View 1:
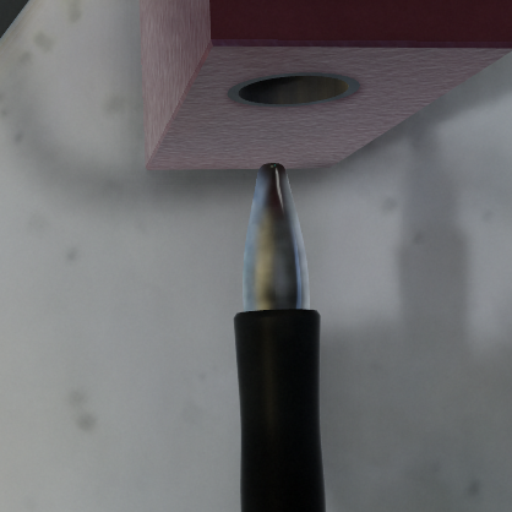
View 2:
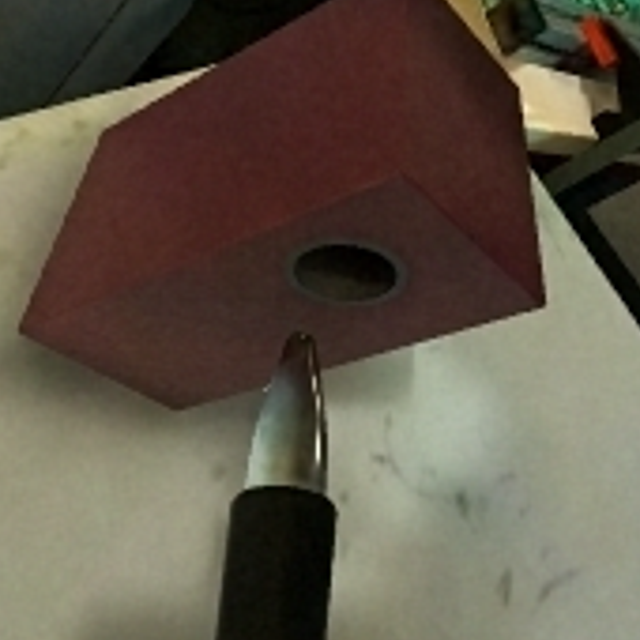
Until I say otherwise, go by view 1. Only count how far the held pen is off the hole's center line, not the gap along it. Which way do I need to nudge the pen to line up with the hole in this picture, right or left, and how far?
Right, 3.0 mm
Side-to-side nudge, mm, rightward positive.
3.0 mm
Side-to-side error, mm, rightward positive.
-3.0 mm
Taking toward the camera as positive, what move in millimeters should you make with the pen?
4.0 mm
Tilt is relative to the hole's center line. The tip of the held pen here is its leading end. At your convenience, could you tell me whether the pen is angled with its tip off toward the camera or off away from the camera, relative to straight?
Away
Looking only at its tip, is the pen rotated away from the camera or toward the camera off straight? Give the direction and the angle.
Away from the camera, 3°
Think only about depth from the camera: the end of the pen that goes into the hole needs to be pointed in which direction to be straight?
Toward the camera
